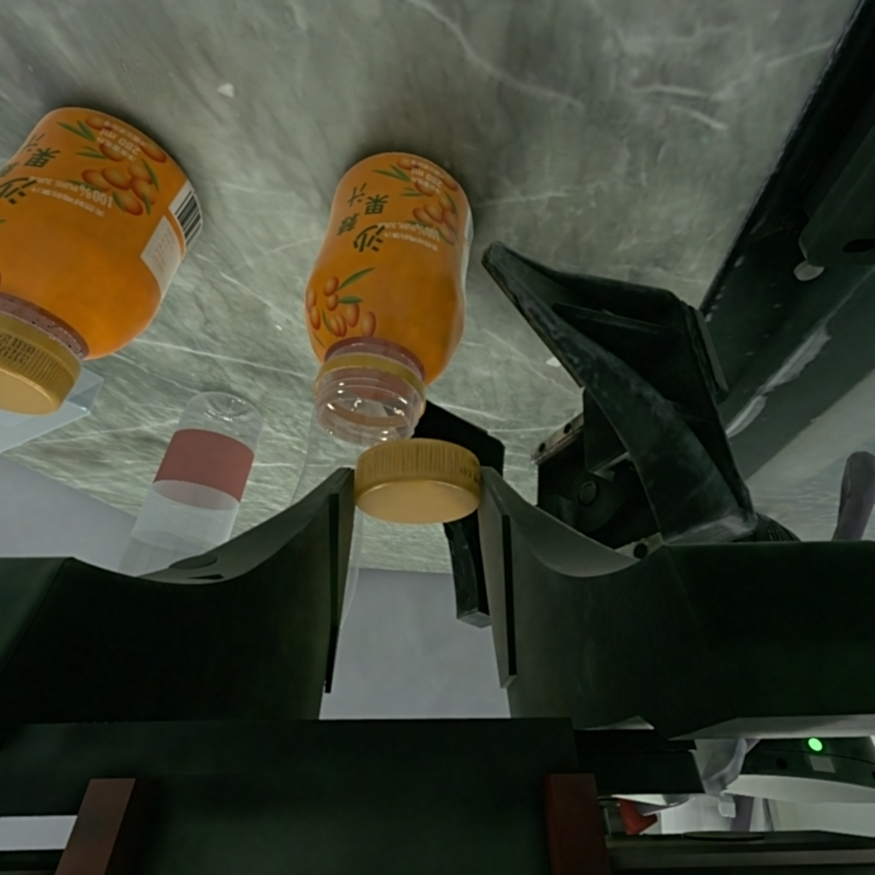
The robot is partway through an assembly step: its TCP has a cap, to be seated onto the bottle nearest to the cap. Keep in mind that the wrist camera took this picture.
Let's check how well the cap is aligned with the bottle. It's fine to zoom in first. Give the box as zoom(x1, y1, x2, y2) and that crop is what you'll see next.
zoom(200, 250, 610, 660)
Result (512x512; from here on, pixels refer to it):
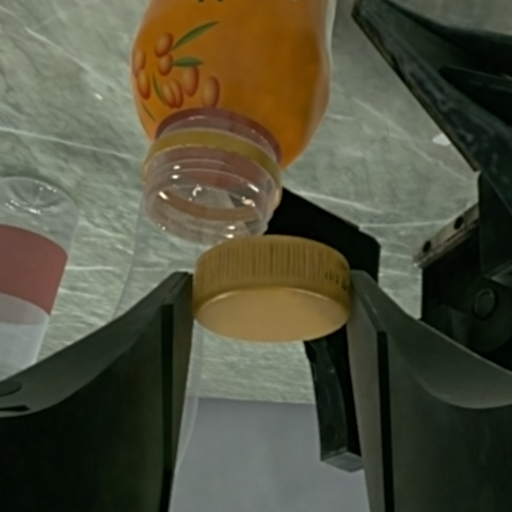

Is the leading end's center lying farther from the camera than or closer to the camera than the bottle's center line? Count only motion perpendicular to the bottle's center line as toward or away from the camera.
Closer

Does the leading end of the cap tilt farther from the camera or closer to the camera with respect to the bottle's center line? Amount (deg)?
Farther, 2°

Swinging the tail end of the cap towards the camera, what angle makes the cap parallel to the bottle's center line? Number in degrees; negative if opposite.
-2

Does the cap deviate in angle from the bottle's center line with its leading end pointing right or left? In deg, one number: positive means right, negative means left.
-5

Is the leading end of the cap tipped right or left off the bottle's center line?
Left

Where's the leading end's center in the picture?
(272, 272)

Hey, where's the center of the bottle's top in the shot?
(205, 218)

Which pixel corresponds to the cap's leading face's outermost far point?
(263, 302)

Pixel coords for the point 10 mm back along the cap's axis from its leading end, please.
(271, 308)

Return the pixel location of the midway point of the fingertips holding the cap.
(272, 268)

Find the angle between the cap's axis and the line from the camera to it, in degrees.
65°

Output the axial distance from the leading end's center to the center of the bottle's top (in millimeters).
16.1 mm

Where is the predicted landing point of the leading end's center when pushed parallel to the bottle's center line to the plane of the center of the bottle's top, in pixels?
(278, 219)

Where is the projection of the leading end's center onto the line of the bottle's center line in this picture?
(196, 270)
